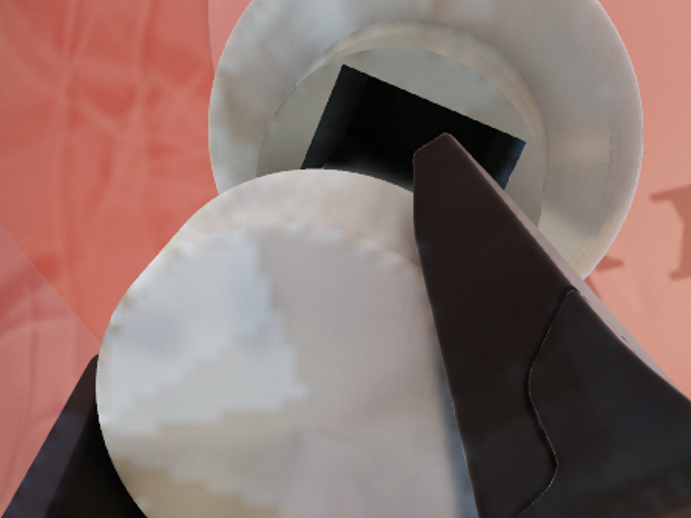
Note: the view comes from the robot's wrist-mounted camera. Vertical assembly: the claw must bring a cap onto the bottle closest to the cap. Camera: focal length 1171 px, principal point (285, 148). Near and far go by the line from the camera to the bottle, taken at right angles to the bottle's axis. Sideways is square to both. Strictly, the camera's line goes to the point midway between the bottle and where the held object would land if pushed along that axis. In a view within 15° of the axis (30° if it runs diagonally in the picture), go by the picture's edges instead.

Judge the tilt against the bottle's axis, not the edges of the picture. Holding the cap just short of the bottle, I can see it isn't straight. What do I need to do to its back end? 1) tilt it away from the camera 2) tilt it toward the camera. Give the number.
2
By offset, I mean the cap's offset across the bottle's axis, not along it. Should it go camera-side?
Yes.
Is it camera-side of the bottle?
No.
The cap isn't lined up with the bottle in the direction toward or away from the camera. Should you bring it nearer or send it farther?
Nearer
